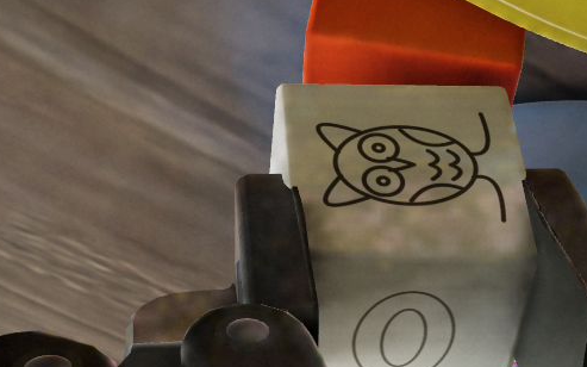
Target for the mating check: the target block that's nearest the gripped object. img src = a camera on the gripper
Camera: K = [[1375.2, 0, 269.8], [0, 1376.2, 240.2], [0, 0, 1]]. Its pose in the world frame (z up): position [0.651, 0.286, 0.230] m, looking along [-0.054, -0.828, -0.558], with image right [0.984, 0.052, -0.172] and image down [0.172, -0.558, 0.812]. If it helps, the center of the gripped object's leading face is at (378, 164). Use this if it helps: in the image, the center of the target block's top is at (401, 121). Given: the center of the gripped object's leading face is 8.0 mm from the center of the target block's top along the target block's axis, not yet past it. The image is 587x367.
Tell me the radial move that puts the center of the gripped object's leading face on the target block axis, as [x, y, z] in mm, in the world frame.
[2.2, 0.0, 0.0]
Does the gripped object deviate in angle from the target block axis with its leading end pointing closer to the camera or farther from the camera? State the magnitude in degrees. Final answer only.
8° farther
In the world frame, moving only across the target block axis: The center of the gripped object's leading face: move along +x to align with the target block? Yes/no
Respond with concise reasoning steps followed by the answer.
Move right ≈ 2.2 mm, along [1.00, 0.02, 0.00]
Move farther from the camera ≈ 0.0 mm, along [0.02, -1.00, 0.00]
x: 2.2 × 1.0 + 0.0 × 0.02 = 2.2 mm
So: yes
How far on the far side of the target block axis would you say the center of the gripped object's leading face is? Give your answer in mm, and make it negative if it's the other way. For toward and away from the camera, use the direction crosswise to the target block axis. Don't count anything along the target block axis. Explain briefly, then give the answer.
Leading end at (378, 164), target block at (401, 121)
Gap along the axis ≈ 8.0 mm
Pushed straight on, it lands at (386, 118)
Its miss has a component of 0.0 px closer to the camera
Scale that way ≈ 4.64 px/mm
Offset = 0.0 / 4.64 = 0.0 mm
So: 0.0
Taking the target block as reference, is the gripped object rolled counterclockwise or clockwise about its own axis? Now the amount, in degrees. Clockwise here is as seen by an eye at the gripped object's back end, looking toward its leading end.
1° clockwise
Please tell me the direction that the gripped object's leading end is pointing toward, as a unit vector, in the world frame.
[-0.21, -0.13, -0.97]
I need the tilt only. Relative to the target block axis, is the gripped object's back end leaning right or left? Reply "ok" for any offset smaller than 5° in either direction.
right
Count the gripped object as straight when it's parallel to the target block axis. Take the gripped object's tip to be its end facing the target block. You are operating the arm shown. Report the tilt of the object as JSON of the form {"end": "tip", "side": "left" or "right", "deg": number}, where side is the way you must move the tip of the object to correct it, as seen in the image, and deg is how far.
{"end": "tip", "side": "right", "deg": 12}
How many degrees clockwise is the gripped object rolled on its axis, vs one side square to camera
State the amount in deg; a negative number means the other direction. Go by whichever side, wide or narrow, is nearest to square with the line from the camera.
12
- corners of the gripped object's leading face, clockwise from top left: (276, 79), (507, 82), (468, 237), (263, 237)
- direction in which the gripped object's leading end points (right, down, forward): [-0.05, -0.75, 0.66]
